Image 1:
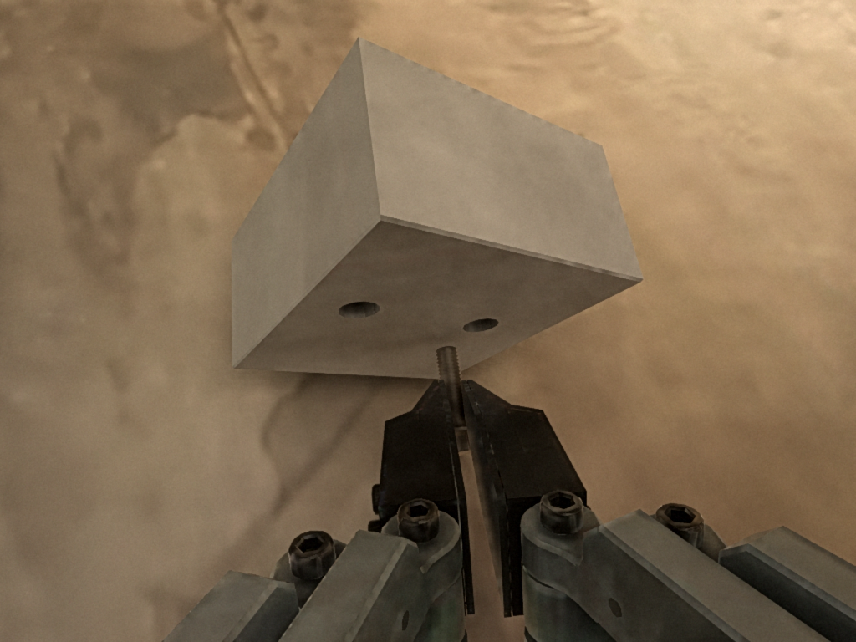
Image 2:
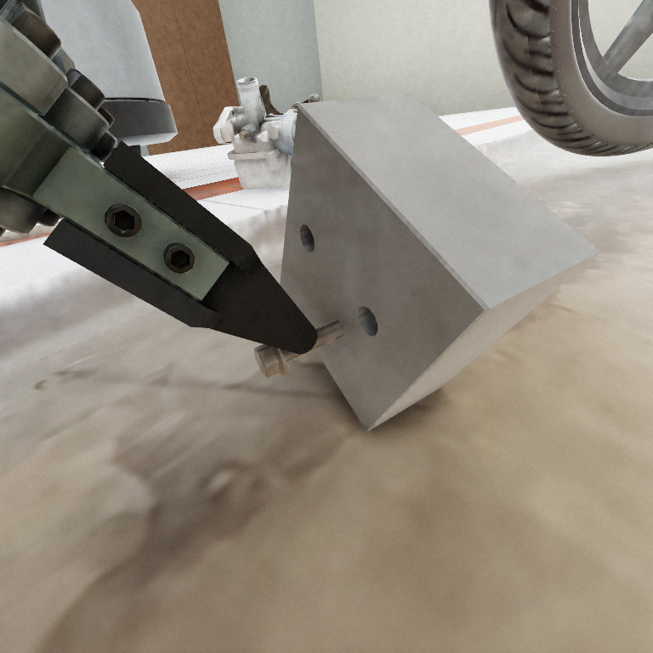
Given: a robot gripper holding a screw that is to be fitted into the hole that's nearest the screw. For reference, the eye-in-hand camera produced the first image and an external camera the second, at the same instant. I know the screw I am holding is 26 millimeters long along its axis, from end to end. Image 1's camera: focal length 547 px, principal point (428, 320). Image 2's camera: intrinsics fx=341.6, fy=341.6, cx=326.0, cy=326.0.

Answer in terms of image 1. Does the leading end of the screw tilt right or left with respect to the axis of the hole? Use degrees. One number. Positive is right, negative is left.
1
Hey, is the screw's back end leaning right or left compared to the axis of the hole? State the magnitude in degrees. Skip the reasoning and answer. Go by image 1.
1° left
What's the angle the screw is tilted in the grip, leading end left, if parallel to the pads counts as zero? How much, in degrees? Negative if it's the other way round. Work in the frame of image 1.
2
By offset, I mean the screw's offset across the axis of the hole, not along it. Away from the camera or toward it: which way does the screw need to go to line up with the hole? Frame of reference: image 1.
toward
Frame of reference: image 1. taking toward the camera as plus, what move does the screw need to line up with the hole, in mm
+3.0 mm
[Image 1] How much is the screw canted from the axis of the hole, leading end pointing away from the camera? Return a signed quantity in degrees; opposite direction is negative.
0
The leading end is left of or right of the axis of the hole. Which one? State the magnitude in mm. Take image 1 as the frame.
9.6 mm left
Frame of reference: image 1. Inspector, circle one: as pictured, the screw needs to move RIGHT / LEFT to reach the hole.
Right
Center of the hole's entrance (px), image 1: (480, 325)
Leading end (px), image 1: (446, 348)
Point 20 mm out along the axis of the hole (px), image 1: (494, 402)
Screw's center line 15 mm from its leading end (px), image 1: (454, 406)
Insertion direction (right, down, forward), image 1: [-0.14, -0.92, 0.36]
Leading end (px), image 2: (340, 327)
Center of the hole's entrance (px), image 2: (367, 321)
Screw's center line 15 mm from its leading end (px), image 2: (296, 346)
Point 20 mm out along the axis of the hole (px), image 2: (305, 348)
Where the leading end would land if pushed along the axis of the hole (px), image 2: (350, 323)
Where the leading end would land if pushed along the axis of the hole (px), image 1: (444, 335)
